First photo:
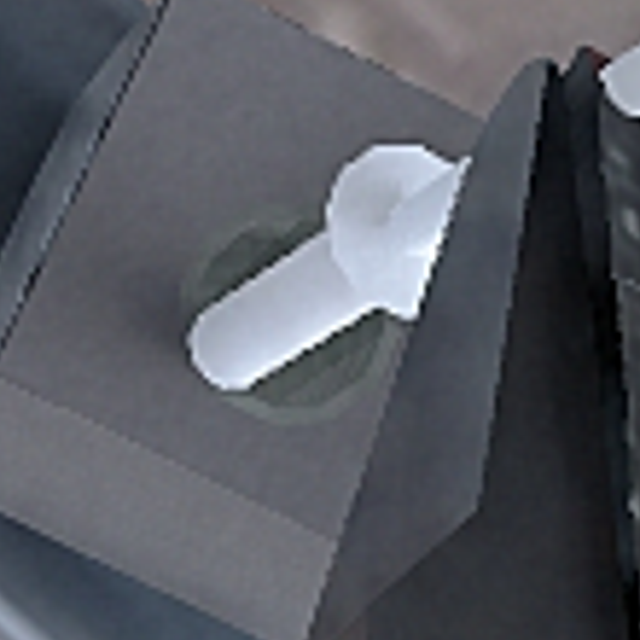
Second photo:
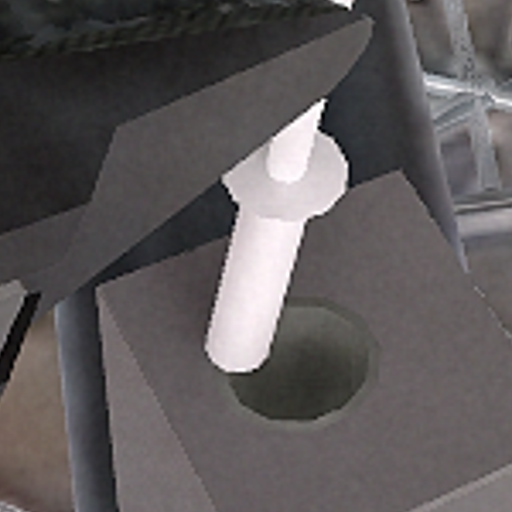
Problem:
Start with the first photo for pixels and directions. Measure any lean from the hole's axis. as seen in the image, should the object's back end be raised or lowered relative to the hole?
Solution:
it should be lowered.
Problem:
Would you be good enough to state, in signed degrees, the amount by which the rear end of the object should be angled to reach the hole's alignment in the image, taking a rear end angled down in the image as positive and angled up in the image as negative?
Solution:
+4°
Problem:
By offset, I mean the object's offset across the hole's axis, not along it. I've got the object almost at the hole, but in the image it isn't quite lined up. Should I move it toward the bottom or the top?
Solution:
top
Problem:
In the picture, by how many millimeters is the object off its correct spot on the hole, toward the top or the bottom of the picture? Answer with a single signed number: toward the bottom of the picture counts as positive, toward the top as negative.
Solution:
+2.5 mm
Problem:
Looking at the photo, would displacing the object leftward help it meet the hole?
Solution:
No
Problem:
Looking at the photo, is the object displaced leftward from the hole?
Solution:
Yes
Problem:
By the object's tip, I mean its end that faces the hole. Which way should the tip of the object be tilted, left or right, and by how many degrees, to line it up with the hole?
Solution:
Right, 8 degrees
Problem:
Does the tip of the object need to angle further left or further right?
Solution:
Further right
